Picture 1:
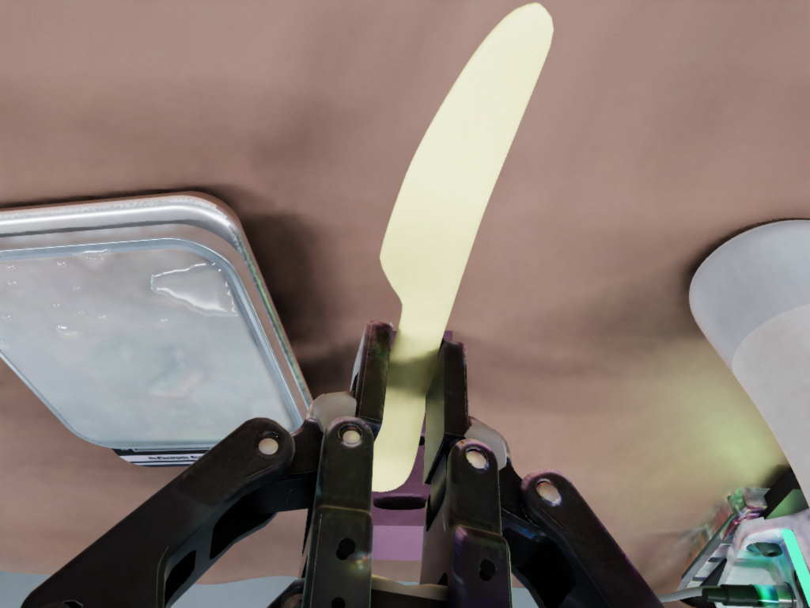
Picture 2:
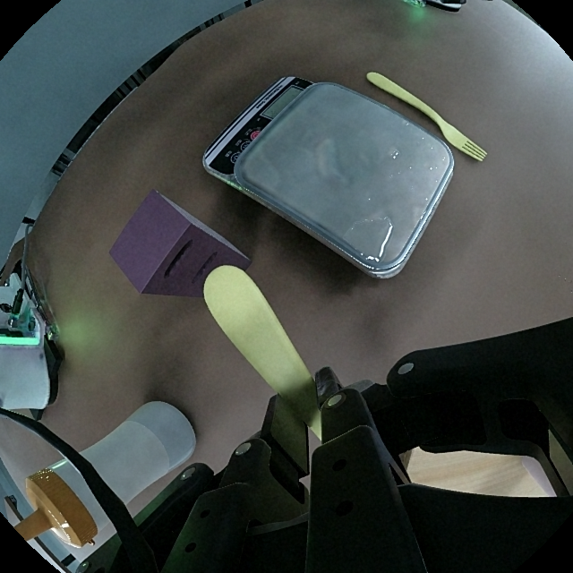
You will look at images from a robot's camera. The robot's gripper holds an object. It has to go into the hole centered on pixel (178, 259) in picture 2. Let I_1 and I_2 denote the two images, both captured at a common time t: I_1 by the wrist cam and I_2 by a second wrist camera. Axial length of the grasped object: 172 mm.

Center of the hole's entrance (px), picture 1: [401, 501]
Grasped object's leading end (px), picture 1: [373, 488]
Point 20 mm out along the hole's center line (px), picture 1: [398, 476]
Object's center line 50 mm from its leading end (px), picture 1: [399, 405]
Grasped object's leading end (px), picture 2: [213, 270]
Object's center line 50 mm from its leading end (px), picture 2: [280, 367]
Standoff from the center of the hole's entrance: 21.1 mm
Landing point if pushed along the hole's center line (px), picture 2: [183, 241]
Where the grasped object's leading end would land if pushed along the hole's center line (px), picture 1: [378, 514]
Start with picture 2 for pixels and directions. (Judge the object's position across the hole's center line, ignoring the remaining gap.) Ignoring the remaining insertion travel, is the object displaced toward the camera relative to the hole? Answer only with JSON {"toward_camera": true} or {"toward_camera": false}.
{"toward_camera": true}
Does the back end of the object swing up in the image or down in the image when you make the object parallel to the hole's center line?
Up
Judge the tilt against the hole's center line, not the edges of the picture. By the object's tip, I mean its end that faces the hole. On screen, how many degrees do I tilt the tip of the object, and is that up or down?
13.8°, down
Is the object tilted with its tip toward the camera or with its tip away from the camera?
It's tilted 7.6° with its tip toward the camera.
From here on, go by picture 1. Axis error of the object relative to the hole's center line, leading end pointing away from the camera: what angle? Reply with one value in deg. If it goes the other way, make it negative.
-1.1
